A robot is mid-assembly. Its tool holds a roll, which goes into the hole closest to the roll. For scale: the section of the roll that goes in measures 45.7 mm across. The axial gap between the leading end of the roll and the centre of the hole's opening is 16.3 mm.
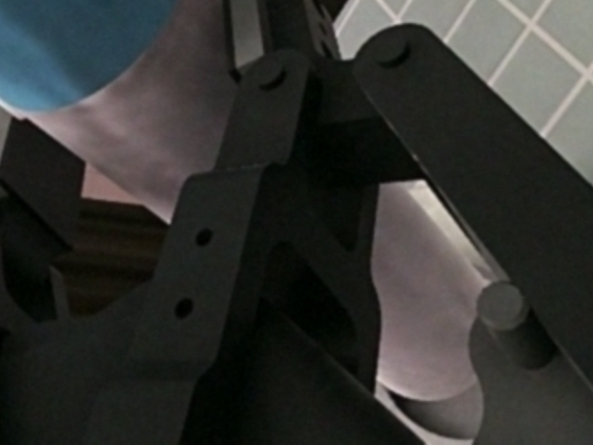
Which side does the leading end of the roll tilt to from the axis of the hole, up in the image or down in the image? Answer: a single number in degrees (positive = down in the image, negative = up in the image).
1
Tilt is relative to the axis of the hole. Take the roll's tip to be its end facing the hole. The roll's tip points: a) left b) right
b
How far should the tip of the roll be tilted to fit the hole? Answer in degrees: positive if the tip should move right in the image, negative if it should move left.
-7°
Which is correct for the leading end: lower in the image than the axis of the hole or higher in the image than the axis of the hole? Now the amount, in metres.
Higher, 0.004 m
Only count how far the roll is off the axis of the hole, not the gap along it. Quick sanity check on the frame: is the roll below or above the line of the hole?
Above
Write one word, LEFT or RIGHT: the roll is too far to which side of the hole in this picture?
LEFT
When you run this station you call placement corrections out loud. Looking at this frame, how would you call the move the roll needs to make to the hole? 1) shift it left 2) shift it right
2
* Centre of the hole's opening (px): [452, 349]
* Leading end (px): [424, 321]
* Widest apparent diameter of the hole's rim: 179 px
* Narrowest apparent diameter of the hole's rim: 158 px
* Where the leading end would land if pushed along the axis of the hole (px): [435, 337]
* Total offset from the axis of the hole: 0.006 m
